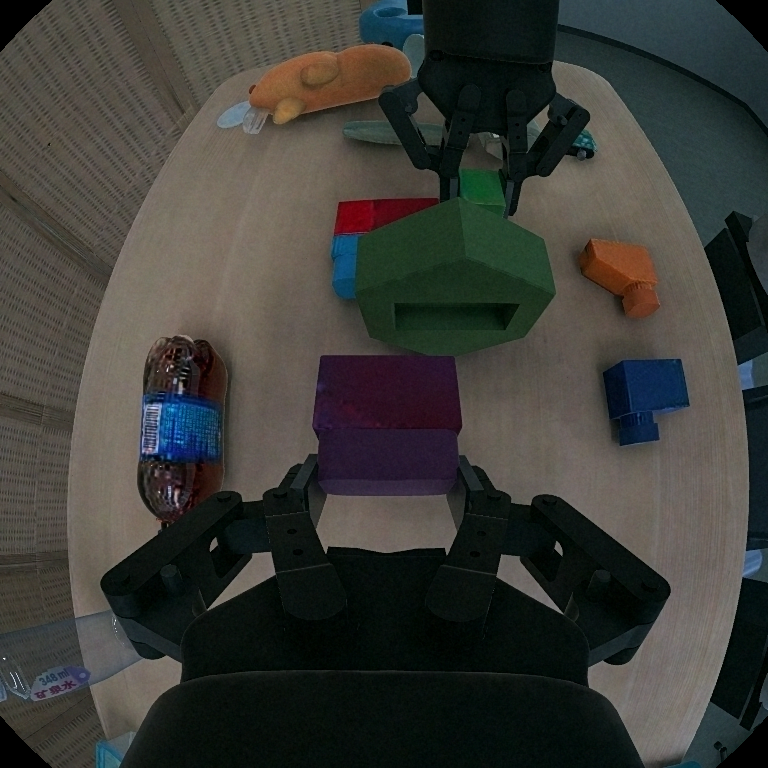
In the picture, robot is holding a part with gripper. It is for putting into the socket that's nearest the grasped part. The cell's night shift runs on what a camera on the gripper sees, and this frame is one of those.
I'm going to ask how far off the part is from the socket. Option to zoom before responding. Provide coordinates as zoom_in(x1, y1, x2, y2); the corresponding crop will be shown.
zoom_in(180, 200, 620, 640)
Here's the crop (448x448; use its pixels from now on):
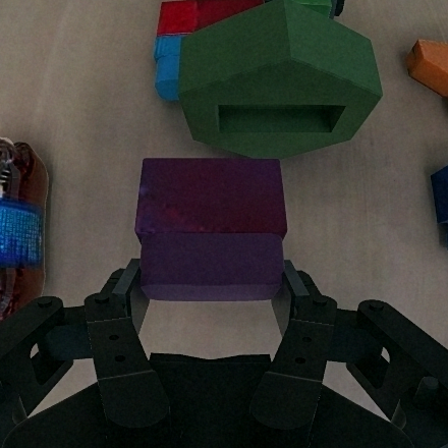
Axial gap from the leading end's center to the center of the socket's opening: 31.6 mm
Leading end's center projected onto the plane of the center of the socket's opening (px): (212, 116)
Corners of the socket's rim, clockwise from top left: (213, 105), (346, 105), (330, 132), (218, 133)
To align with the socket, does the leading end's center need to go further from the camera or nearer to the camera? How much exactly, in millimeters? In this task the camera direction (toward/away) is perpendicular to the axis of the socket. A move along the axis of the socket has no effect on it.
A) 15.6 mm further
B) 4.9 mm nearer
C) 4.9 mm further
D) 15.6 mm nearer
C
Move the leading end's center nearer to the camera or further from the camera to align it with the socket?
Further
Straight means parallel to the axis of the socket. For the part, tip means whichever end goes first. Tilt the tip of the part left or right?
Right
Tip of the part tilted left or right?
Left
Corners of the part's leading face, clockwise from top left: (142, 157), (279, 157), (269, 192), (152, 192)
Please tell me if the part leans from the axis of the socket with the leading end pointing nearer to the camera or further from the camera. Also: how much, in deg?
16 degrees further
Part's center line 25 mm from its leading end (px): (211, 222)
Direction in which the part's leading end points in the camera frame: [0.00, -0.86, 0.51]
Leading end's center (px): (211, 175)
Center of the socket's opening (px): (278, 119)
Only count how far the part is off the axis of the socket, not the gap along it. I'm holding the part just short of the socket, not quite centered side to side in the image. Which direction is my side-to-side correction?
Rightward.
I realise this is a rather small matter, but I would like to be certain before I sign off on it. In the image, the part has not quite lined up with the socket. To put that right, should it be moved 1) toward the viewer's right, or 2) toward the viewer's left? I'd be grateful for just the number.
1
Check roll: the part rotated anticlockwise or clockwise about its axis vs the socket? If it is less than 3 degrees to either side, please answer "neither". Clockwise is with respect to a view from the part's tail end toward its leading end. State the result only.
Clockwise
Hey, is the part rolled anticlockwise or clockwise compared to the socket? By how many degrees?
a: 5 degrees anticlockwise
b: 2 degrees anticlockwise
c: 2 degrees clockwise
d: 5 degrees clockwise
d
